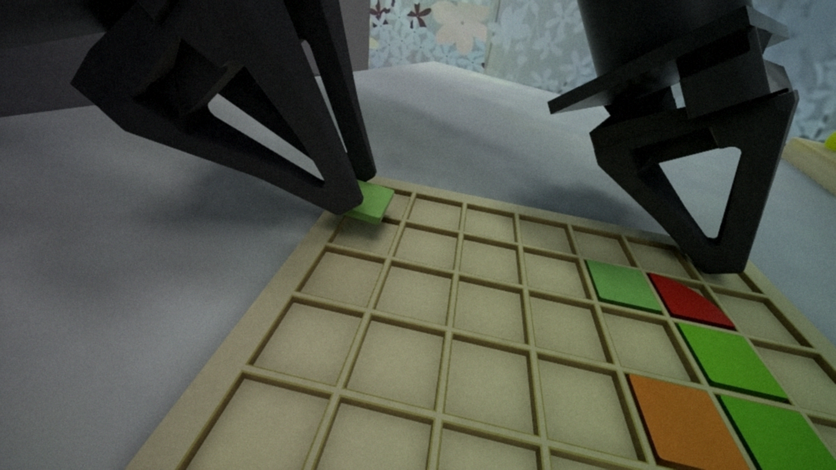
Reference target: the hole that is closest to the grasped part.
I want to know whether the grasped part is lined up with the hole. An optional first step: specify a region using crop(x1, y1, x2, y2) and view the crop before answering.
crop(280, 120, 430, 270)
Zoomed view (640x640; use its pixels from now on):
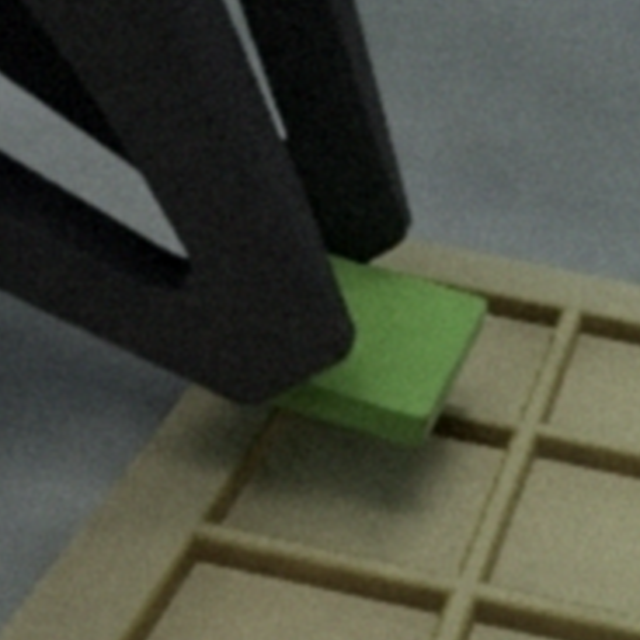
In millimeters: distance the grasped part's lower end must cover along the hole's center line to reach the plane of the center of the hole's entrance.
11.0 mm
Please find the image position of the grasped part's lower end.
(341, 350)
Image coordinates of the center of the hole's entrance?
(370, 471)
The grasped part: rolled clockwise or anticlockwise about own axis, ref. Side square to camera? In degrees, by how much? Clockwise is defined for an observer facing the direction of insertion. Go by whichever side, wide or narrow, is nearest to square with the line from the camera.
14° clockwise
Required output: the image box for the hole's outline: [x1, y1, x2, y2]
[205, 383, 514, 574]
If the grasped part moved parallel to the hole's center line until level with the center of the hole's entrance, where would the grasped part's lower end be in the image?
(339, 436)
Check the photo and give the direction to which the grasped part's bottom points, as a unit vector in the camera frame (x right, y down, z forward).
[-0.23, 0.76, 0.60]
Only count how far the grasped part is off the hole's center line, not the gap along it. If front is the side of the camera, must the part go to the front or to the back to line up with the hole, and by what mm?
To the front, 6.3 mm.
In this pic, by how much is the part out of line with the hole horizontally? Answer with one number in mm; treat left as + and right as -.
+3.5 mm
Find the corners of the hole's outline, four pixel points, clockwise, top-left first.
(296, 383), (514, 429), (456, 574), (205, 519)
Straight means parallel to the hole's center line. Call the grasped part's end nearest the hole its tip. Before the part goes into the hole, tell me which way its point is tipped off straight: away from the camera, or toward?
Away
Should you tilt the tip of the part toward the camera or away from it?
toward
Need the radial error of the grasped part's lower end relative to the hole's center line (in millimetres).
7.2
